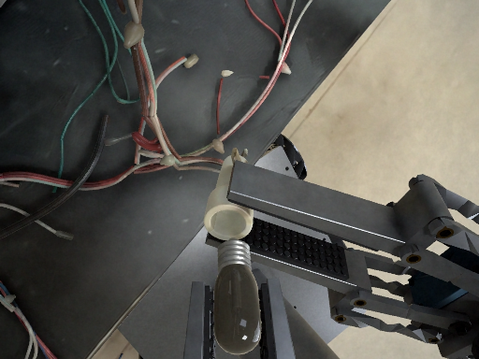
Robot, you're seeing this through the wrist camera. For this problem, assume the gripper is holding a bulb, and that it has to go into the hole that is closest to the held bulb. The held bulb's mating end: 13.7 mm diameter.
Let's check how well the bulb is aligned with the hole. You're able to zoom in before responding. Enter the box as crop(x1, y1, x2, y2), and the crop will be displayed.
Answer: crop(100, 139, 320, 359)
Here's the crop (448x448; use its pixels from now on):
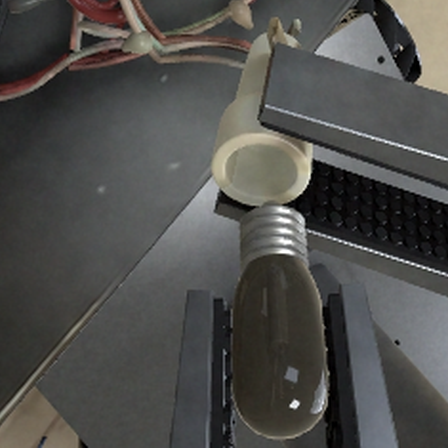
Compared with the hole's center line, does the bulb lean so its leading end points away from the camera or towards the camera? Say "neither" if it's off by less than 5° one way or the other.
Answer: Towards
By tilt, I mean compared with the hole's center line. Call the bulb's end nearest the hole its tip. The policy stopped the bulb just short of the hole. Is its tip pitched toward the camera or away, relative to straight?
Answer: Its tip is pitched toward the camera.
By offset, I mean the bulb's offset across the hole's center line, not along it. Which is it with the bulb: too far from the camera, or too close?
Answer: Too far from the camera, 4.6 mm.
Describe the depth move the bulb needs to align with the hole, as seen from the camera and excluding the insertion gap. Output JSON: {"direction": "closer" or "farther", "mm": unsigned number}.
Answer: {"direction": "closer", "mm": 4.6}
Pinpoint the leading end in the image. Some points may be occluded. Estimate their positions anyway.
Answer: [271, 205]
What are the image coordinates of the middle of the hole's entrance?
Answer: [260, 172]
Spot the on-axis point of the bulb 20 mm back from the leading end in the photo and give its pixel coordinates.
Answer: [275, 291]
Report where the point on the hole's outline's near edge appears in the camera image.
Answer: [263, 145]
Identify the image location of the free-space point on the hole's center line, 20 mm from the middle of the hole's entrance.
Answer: [250, 245]
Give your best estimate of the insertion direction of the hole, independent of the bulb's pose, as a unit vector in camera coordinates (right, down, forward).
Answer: [0.06, -0.57, 0.82]
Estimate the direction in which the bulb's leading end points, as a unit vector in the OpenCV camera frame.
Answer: [-0.06, -0.68, 0.73]
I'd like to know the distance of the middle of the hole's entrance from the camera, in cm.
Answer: 14.4 cm
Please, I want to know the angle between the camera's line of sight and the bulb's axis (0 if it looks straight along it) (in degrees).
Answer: 53
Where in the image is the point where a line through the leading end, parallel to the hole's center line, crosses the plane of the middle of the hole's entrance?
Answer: [272, 190]
